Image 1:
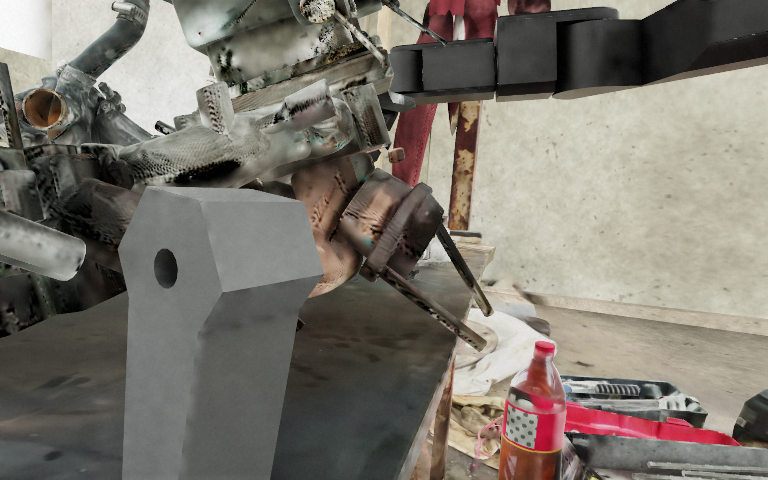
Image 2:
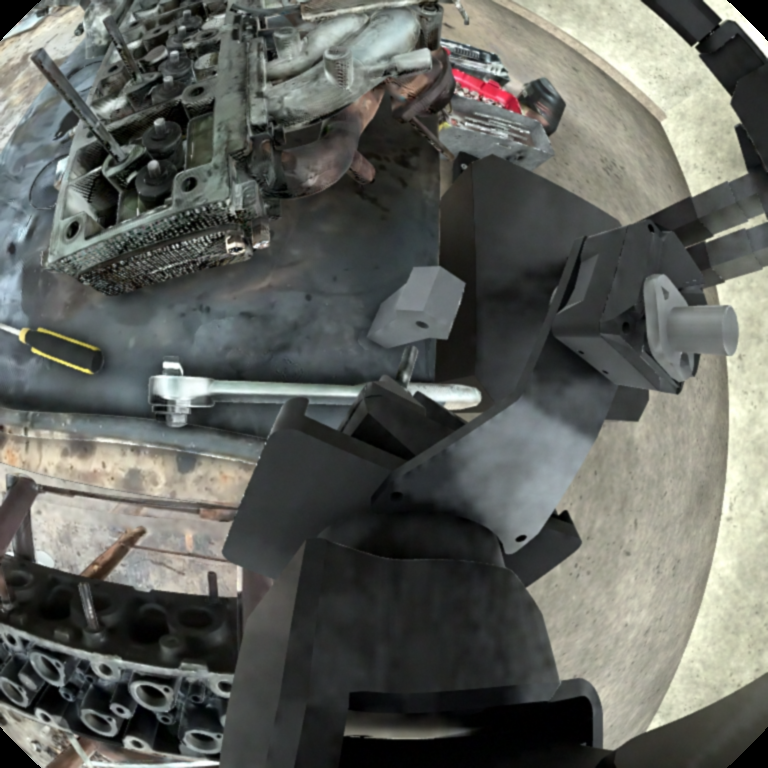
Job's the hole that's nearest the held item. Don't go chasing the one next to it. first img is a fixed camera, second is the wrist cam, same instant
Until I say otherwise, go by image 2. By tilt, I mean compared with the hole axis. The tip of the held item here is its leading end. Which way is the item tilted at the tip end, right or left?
Left
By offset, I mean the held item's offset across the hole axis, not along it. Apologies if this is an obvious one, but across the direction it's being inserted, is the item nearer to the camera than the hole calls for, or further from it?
nearer
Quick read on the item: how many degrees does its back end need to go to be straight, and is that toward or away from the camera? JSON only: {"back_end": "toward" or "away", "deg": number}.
{"back_end": "away", "deg": 25}
